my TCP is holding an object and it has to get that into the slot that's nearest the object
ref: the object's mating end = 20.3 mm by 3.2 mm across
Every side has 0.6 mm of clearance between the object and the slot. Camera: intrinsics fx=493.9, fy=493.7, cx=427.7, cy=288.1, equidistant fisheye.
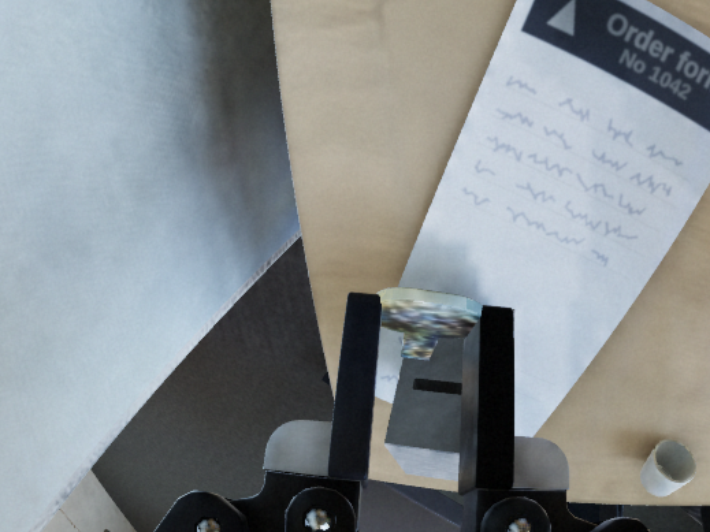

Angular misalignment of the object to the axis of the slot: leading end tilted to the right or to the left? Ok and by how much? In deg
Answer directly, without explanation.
8° left

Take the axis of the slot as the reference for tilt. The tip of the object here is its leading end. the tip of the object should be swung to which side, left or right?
right

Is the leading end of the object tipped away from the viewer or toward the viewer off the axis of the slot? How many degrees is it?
18° away

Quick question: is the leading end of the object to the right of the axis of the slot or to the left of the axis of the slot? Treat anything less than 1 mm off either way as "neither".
left

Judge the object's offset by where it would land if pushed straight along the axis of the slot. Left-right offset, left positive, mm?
5.7 mm

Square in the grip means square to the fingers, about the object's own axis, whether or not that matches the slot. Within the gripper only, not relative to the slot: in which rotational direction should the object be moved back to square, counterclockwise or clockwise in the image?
Counterclockwise

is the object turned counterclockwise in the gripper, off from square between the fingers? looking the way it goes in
no
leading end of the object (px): [415, 353]
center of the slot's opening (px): [443, 387]
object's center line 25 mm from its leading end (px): [422, 333]
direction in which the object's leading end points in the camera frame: [-0.09, 0.33, 0.94]
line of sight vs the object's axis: 12°
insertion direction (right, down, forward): [0.12, 0.56, 0.82]
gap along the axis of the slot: 2.71 cm
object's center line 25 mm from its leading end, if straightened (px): [401, 309]
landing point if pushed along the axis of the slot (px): [426, 388]
